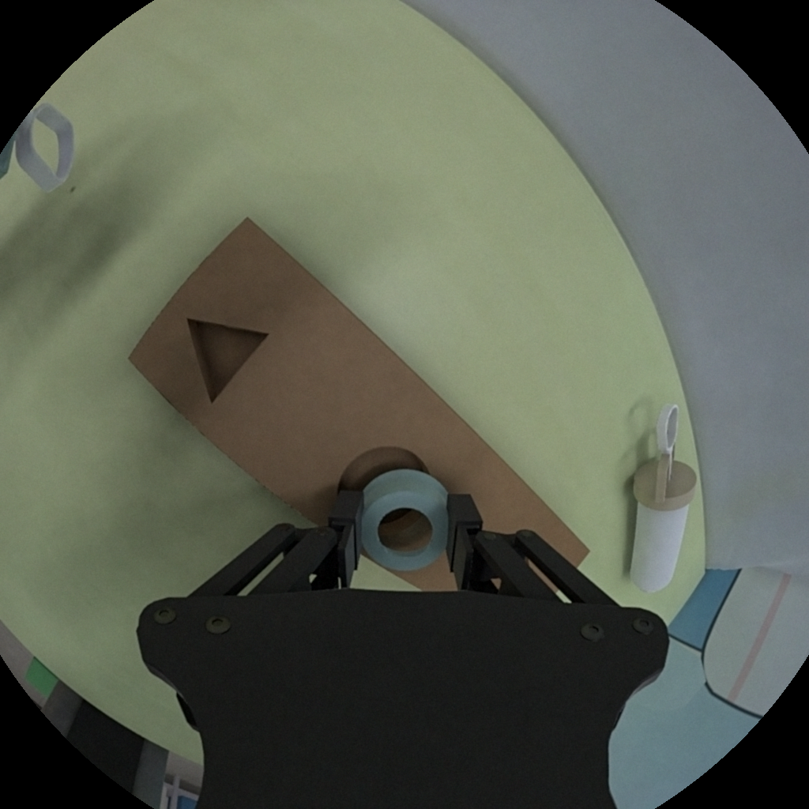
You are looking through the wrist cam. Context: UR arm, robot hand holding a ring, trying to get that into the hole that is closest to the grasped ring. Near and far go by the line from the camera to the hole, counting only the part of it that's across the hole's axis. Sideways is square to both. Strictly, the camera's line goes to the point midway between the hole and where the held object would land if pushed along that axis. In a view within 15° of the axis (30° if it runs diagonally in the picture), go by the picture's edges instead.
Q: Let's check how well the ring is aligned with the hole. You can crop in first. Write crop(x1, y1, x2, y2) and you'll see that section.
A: crop(270, 400, 480, 610)
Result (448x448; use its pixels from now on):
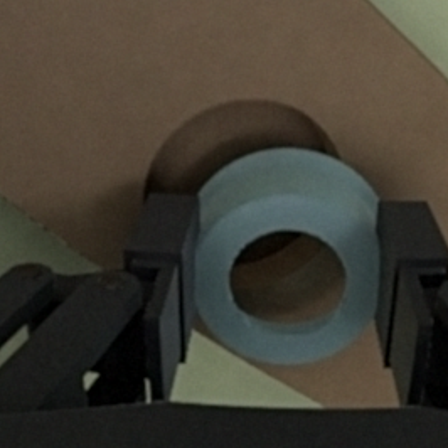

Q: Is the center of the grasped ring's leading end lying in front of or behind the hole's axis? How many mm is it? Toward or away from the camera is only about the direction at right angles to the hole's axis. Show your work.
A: Leading end at [286, 247], hole at [246, 198]
Gap along the axis ≈ 6.4 mm
Pushed straight in, it lands at [277, 232]
Its miss has a component of 44.3 px away from the viewer
Scale that way ≈ 4.95 px/mm
Offset = 44.3 / 4.95 = 8.9 mm
So: Behind, 8.9 mm

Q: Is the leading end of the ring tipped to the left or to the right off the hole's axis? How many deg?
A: Right, 11°

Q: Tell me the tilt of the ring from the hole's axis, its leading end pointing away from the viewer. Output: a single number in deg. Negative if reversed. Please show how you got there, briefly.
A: Leading end at [286, 247]
10 mm back along its center line: [287, 270]
If it were straight, that would be at [303, 273]
The difference has a component of 10.1 px toward the viewer
At about 5.21 px/mm, that's 10.1 / 5.21 = 1.9 mm
Its rear end leans asin(1.9 / 10) = 11° that way, so its leading end points away from the viewer
So: 11

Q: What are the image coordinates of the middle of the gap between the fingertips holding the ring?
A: [288, 253]

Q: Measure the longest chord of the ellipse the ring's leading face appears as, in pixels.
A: 206 px

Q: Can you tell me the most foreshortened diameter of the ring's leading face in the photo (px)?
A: 187 px

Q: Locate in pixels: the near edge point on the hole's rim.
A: [196, 113]

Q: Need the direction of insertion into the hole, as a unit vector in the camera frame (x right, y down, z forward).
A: [-0.27, -0.12, 0.96]

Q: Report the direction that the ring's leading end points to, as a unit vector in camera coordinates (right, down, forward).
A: [-0.01, -0.04, 1.00]

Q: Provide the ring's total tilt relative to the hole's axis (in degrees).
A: 16°
